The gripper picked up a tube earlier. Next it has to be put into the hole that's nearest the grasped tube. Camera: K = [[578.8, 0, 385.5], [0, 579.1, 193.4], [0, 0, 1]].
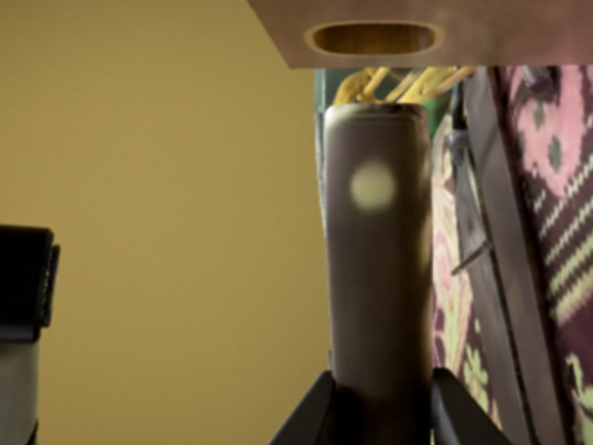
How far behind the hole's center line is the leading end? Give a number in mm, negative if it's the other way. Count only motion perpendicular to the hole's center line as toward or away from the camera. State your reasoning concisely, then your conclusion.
Leading end at (376, 105), hole at (374, 40)
Gap along the axis ≈ 9.3 mm
Pushed straight in, it lands at (375, 53)
Its miss has a component of 13.4 px away from the viewer
Scale that way ≈ 1.66 px/mm
Offset = 13.4 / 1.66 = 8.1 mm
Answer: +8.1

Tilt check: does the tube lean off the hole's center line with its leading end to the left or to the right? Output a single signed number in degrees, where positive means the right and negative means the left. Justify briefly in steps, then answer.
Leading end at (376, 105)
50 mm back along its center line: (382, 374)
If it were straight, that would be at (380, 385)
The difference has a component of 2.5 px to the right
At about 5.48 px/mm, that's 2.5 / 5.48 = 0.5 mm
Its tail end leans asin(0.5 / 50) = 1° that way, so its leading end points to the left
Answer: -1

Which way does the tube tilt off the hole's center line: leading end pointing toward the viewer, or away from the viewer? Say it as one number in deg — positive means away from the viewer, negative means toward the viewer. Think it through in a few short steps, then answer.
If it were straight, the tube would be seen about 79° from end-on
It's seen about 86° from end-on
Its tail end leans 86 - 79 = 7° away from the viewer, so its leading end points toward the viewer
Answer: -7

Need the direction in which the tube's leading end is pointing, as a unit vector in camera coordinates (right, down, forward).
[-0.02, -1.00, -0.08]
